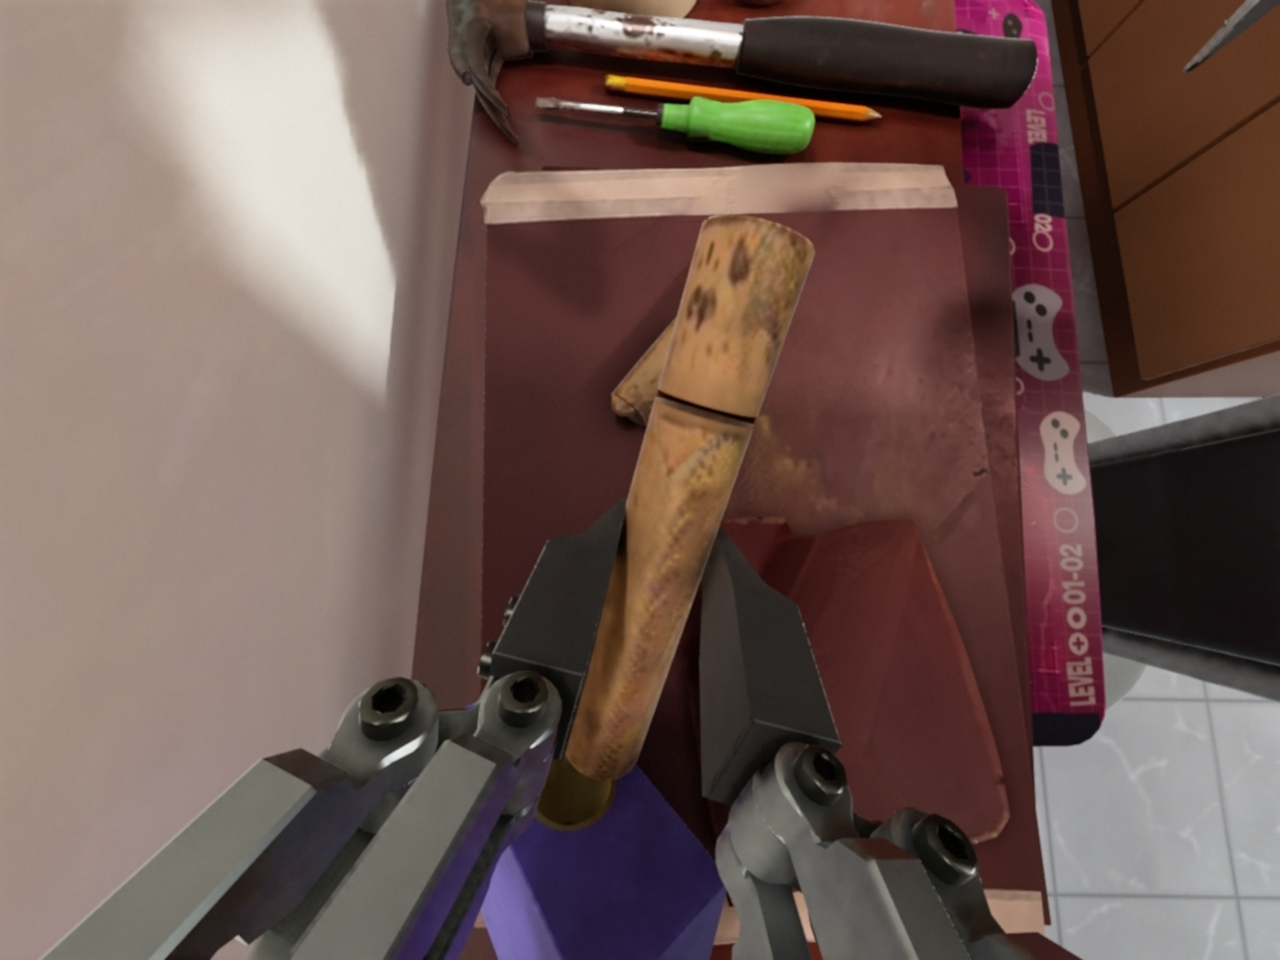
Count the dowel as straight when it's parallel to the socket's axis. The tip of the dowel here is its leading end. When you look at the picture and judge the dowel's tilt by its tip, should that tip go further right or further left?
The tip should go further right.
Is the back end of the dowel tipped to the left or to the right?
right
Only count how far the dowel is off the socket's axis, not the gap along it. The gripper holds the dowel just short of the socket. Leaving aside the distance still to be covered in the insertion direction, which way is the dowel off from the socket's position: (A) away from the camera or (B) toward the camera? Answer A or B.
B
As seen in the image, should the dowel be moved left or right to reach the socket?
Left
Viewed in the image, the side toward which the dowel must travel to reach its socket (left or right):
Left
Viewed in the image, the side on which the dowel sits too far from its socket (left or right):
Right
